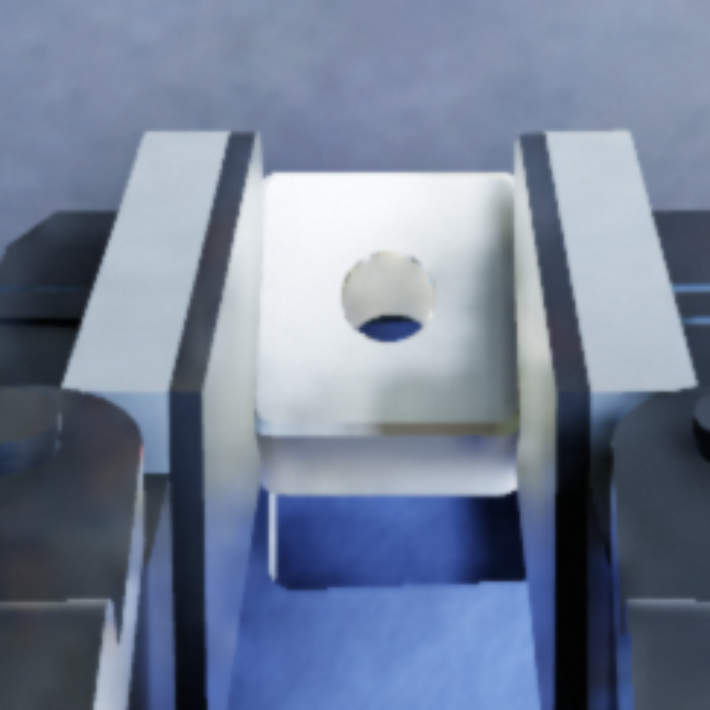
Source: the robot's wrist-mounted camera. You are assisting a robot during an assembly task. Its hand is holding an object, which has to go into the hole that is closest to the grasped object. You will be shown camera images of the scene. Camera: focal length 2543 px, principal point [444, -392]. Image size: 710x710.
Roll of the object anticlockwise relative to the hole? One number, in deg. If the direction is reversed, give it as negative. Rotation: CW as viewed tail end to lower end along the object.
-2
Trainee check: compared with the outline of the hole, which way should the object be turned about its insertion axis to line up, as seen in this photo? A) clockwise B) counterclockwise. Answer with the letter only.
B
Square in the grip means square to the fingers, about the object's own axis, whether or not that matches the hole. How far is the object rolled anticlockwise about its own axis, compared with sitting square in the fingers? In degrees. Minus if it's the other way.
0
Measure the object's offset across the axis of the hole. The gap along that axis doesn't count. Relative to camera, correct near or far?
Near
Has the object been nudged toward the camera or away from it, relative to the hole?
Away from it
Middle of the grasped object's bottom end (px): [391, 367]
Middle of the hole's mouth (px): [402, 449]
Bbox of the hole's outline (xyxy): [269, 317, 543, 591]
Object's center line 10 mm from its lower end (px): [389, 308]
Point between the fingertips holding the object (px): [387, 334]
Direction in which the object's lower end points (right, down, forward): [0.00, 0.60, 0.80]
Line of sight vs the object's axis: 20°
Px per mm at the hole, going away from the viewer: 15.1
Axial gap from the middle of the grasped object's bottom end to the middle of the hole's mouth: 6.8 mm
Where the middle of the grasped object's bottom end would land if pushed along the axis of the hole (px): [393, 406]
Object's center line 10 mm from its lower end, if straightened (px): [389, 305]
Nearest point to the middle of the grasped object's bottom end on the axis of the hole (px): [401, 412]
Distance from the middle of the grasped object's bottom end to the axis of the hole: 3.0 mm
